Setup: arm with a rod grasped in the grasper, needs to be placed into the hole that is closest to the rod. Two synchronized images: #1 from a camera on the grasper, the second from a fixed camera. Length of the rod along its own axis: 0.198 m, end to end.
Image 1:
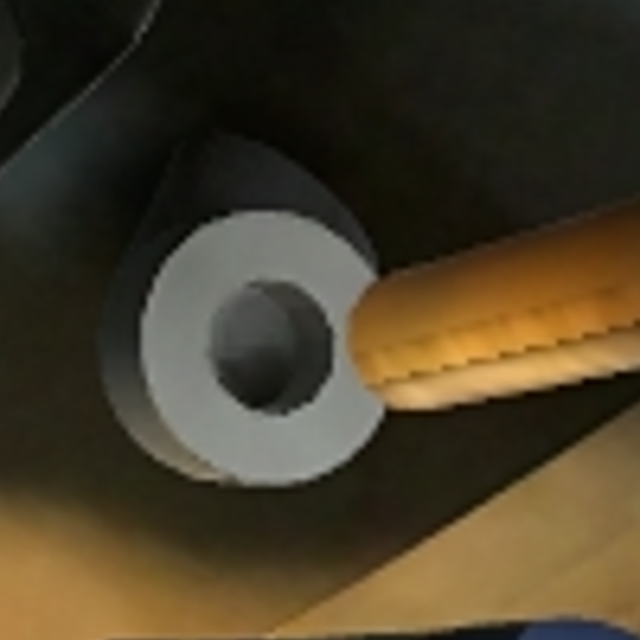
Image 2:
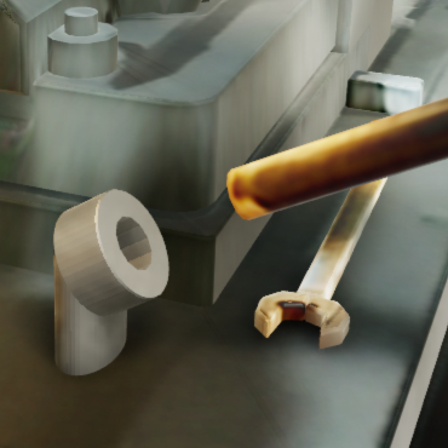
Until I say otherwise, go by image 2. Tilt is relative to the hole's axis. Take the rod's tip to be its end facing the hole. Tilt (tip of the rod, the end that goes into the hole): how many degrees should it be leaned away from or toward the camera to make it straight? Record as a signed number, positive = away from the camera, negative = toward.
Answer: 2°
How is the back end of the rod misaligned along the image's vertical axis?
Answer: Tilted down
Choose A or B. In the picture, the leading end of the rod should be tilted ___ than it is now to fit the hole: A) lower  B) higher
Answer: A
